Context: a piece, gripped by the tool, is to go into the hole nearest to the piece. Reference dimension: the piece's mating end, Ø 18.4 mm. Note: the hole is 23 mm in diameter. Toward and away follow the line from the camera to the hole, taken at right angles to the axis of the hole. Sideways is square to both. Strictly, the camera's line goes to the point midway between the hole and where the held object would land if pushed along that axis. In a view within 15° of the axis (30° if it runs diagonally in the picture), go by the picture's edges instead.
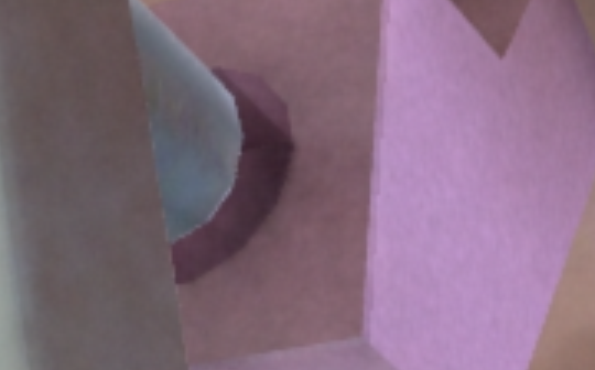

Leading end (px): x=161, y=164
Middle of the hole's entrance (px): x=181, y=175
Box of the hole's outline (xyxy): [77, 67, 294, 290]
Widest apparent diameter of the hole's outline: 251 px
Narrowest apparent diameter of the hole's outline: 176 px
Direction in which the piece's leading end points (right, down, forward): [0.52, 0.42, 0.74]
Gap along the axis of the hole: 3.2 mm
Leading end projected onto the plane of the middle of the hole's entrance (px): x=181, y=182
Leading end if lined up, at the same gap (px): x=161, y=157

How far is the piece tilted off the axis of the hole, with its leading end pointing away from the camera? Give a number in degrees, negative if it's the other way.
15.0

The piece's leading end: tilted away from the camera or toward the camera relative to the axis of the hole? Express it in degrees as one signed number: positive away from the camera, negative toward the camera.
15.0

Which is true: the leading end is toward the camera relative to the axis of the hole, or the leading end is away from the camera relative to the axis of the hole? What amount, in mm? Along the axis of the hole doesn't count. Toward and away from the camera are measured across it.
0.5 mm toward

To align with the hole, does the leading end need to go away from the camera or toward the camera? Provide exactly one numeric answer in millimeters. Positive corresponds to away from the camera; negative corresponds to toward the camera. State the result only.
0.5
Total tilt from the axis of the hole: 15.1 deg
